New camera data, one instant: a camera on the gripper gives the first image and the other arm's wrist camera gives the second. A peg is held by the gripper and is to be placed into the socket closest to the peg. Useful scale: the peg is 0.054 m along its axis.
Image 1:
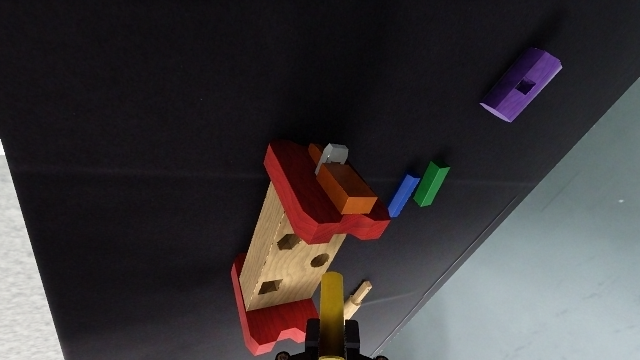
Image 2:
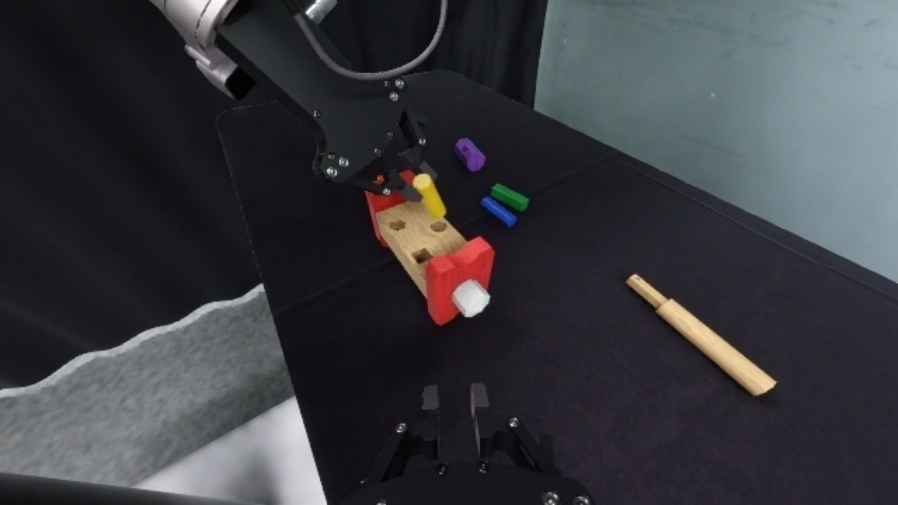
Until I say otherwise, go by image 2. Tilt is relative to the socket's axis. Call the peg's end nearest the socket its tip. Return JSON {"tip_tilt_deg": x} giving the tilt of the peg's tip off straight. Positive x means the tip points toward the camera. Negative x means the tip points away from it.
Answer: {"tip_tilt_deg": -21}

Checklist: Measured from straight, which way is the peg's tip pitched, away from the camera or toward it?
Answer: The tip is pitched 21° away from the camera.

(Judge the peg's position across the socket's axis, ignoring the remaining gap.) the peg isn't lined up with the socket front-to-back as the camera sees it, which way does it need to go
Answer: forward, toward the camera

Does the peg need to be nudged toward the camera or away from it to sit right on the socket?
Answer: Toward it

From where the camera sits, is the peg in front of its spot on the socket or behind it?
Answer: behind

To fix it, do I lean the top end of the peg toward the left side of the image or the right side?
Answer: Right side

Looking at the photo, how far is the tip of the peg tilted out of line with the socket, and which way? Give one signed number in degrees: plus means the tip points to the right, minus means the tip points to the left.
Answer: 14°

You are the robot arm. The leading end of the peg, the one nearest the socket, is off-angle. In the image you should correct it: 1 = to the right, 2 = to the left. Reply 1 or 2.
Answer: 2
